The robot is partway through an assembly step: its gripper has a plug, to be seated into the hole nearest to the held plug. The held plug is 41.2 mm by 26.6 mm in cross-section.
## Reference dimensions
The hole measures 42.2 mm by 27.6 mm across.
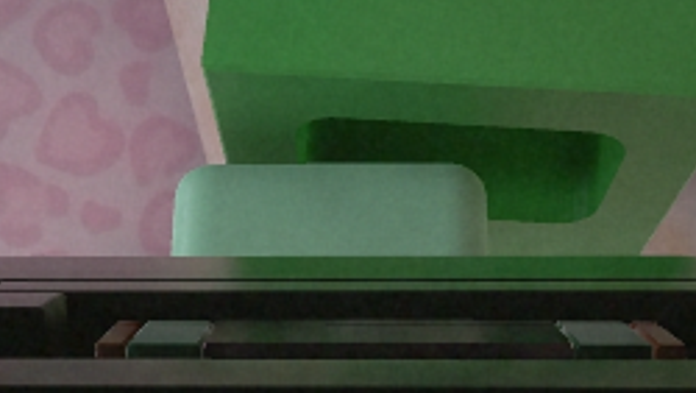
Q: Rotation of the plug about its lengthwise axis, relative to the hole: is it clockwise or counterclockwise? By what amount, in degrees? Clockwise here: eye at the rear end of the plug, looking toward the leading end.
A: clockwise, 1°
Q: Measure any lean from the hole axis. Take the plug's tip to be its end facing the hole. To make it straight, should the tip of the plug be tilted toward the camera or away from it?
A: The tip should be tilted 6° toward the camera.
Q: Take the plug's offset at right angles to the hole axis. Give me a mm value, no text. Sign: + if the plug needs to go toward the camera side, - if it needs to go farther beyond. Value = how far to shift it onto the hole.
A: 4.8
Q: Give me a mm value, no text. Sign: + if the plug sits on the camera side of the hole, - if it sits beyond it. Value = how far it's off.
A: -4.8
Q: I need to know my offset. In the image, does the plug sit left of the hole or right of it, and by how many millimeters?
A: Left of it, 16.4 mm
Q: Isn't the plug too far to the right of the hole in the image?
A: No
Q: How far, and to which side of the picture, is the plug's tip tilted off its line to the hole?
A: 5° to the left
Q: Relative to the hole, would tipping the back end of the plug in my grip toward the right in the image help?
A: No
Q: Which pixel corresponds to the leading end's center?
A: (329, 207)
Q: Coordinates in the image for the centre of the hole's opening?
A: (452, 174)
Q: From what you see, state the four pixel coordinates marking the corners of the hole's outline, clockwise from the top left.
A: (292, 114), (635, 134), (589, 226), (302, 207)
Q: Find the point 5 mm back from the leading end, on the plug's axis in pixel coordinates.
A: (329, 239)
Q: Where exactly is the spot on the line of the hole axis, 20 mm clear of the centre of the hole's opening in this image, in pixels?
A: (442, 314)
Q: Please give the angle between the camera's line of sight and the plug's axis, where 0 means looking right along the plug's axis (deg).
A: 59°
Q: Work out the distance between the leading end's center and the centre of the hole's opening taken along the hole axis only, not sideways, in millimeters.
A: 3.8 mm
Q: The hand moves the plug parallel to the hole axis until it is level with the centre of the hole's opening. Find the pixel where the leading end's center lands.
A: (332, 182)
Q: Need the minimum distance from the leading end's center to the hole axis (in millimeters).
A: 17.1 mm
